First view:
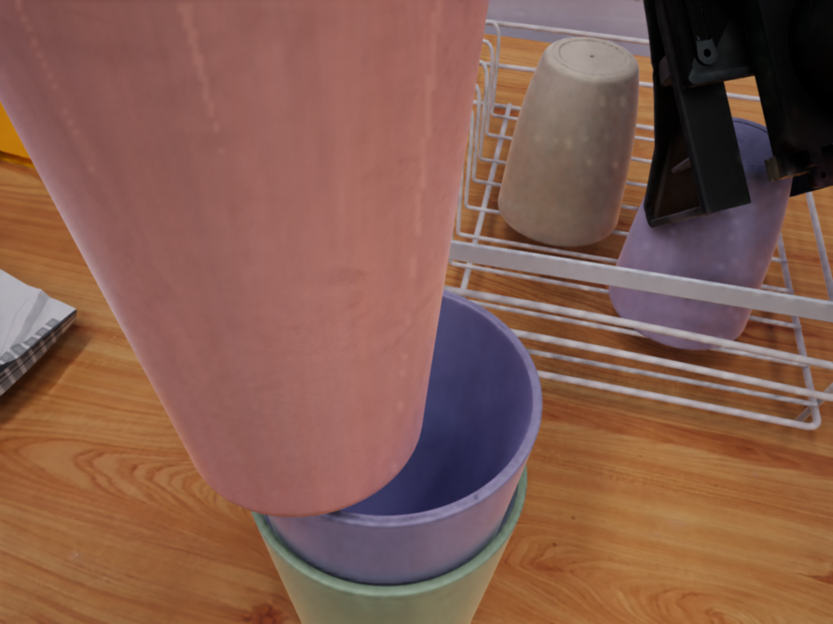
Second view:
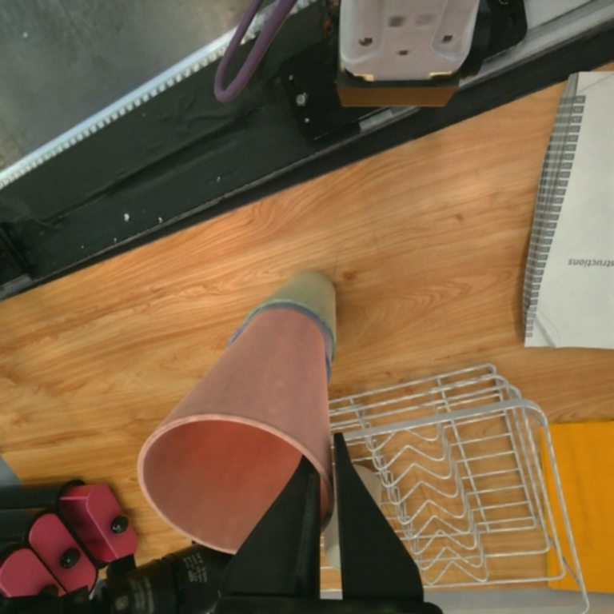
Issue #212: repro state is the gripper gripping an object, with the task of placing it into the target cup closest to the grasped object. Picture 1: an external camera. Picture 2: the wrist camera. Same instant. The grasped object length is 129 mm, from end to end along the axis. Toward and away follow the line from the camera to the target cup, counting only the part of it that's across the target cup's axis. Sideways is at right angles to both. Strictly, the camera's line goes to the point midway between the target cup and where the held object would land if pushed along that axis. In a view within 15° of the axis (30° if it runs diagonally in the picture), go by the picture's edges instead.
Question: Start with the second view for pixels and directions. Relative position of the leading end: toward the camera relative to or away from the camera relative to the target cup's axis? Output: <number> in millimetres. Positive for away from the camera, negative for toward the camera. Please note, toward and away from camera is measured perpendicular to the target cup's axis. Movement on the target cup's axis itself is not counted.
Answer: -25.9
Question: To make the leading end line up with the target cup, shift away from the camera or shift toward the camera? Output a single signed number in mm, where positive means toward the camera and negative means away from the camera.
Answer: -25.9
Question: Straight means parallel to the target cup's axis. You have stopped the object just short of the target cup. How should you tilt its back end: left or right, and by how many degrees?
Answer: Left, 4°
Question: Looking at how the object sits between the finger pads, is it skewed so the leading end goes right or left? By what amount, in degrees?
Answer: Right, 3 degrees
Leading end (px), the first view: (307, 422)
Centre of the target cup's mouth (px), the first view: (387, 385)
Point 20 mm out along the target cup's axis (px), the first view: (387, 337)
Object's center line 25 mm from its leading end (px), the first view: (296, 355)
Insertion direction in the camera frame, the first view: [-0.03, 0.71, 0.70]
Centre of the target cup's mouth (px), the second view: (276, 367)
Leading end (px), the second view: (284, 343)
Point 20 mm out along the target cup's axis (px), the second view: (269, 382)
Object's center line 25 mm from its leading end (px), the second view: (278, 361)
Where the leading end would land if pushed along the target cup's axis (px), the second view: (285, 341)
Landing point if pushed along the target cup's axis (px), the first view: (308, 429)
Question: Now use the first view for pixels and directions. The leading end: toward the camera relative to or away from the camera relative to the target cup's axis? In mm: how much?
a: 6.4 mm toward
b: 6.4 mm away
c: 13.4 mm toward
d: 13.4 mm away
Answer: c
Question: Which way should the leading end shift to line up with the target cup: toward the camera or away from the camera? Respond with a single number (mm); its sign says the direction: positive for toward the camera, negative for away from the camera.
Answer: -13.4
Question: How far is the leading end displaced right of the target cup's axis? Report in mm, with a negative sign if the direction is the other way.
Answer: -22.3
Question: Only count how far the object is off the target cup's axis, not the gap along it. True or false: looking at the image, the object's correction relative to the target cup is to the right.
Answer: True
